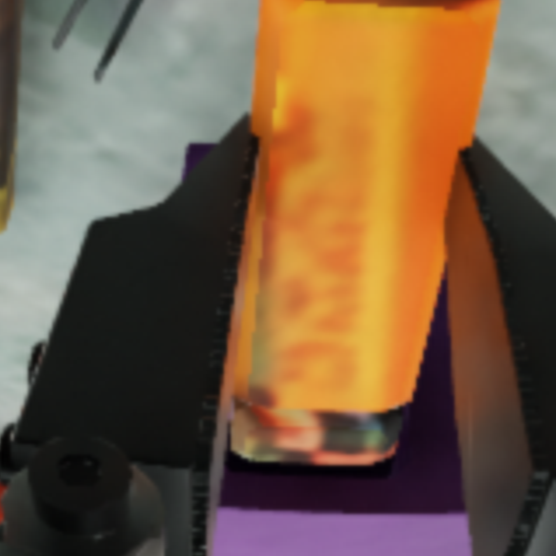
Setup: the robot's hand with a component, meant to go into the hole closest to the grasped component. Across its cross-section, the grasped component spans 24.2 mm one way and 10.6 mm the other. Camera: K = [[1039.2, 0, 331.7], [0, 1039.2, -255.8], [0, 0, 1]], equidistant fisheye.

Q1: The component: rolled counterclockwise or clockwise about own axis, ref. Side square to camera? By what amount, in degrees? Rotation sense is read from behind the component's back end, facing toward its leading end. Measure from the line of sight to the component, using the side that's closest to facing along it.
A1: 8 deg counterclockwise
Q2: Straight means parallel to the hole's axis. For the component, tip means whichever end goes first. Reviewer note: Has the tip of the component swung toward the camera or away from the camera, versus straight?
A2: The tip has swung 7° toward the camera.
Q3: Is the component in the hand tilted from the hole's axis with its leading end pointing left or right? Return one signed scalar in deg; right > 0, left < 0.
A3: -2
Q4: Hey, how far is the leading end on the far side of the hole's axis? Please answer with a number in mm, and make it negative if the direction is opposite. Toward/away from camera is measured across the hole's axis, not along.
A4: -2.4
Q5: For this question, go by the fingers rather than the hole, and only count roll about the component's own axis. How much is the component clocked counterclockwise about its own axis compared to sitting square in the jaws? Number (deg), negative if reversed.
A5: 4
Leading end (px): (310, 442)
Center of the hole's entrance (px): (313, 434)
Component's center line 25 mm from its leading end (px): (327, 336)
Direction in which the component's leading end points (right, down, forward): [-0.10, 0.96, 0.27]
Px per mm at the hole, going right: 6.8
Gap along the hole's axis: 1.6 mm
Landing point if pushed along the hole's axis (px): (310, 447)
